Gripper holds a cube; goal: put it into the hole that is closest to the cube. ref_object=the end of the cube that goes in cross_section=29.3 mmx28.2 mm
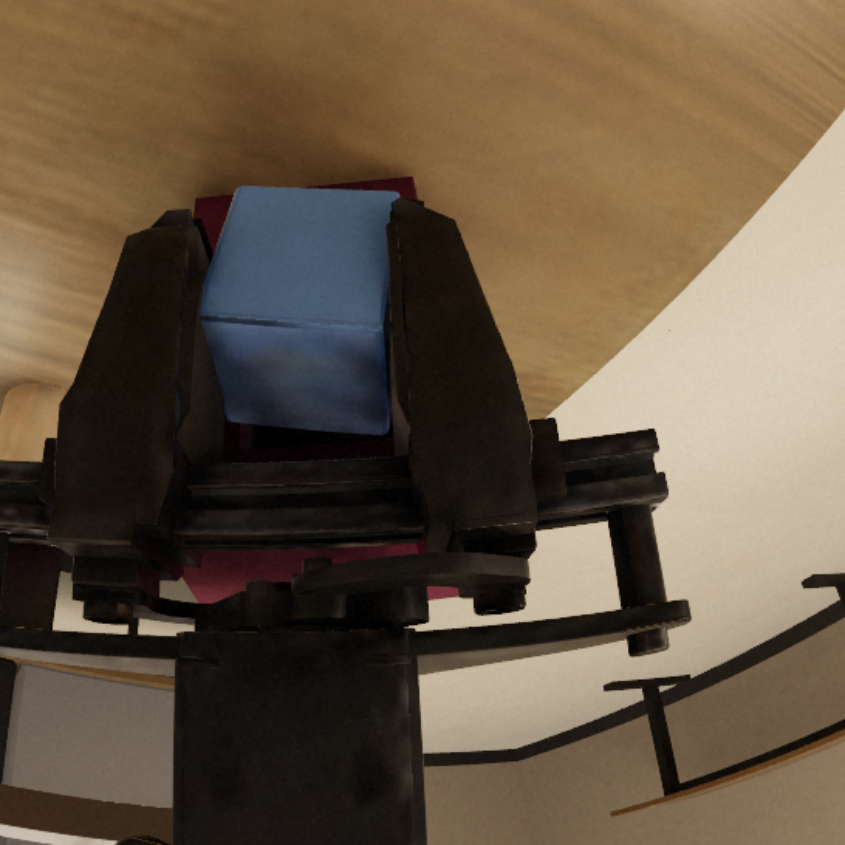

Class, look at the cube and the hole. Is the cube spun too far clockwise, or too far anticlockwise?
clockwise
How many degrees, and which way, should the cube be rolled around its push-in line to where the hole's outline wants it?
12° counterclockwise.
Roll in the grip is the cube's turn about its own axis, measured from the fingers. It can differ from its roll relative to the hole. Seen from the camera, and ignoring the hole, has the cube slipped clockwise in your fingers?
Yes
